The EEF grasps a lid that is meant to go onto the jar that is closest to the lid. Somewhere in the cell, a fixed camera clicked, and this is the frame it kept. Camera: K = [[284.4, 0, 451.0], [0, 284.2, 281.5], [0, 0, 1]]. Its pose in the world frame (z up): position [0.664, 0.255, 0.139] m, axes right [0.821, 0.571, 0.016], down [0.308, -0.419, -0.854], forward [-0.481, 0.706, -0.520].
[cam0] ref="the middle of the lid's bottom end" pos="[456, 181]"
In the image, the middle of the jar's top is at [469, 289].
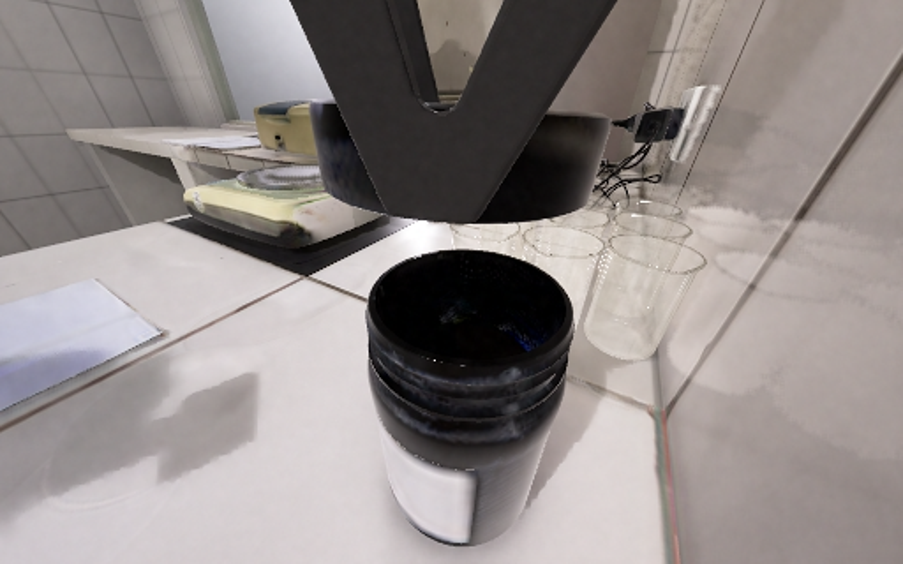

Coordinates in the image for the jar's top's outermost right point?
[570, 294]
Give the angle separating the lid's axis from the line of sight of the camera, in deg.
78
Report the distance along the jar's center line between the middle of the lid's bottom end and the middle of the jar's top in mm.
28.4 mm
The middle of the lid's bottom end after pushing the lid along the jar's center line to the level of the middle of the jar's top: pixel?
[453, 276]
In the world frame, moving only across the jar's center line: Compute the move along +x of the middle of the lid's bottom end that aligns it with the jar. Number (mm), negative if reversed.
+8.1
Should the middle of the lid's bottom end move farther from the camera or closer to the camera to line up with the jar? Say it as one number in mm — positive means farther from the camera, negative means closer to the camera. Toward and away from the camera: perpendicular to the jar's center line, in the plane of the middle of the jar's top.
-7.7
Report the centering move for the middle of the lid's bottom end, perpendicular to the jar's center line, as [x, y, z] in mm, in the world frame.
[8.1, -4.0, 0.0]
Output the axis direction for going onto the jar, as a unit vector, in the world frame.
[0.00, 0.00, -1.00]
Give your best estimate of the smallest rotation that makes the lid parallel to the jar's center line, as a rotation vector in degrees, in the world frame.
[1, -1, 0]
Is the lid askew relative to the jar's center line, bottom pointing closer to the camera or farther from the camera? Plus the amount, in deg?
0°
